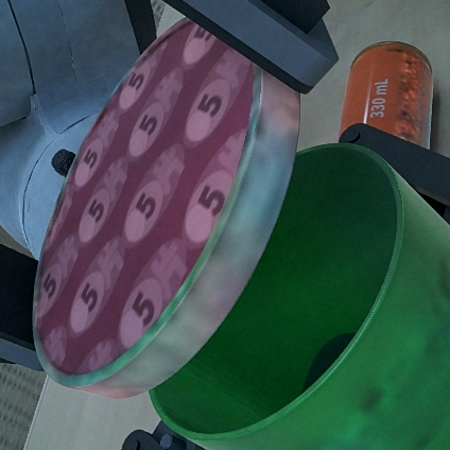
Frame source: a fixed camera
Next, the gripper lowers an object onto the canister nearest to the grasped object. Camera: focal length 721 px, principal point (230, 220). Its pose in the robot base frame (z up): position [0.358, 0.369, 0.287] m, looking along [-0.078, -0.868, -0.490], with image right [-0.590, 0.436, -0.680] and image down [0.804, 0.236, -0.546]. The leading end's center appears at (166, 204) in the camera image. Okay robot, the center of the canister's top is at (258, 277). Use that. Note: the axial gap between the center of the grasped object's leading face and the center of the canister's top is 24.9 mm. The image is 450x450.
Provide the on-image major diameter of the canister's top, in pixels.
344
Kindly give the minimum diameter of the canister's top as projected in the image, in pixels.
195
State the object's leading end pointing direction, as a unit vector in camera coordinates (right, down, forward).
[0.78, 0.37, 0.51]
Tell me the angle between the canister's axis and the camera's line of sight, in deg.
56.2
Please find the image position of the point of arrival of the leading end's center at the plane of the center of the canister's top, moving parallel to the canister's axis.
(257, 274)
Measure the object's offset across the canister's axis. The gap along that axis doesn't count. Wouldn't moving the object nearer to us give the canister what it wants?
Yes
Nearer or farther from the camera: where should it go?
nearer
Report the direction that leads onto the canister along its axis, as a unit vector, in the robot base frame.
[0.00, 0.00, -1.00]
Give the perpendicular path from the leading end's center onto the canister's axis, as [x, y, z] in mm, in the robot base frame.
[0.4, 0.8, 0.0]
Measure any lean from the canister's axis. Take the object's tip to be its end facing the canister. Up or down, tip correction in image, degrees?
Down 11.5°
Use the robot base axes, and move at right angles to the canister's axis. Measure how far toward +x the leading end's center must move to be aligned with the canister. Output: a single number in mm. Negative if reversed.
0.4
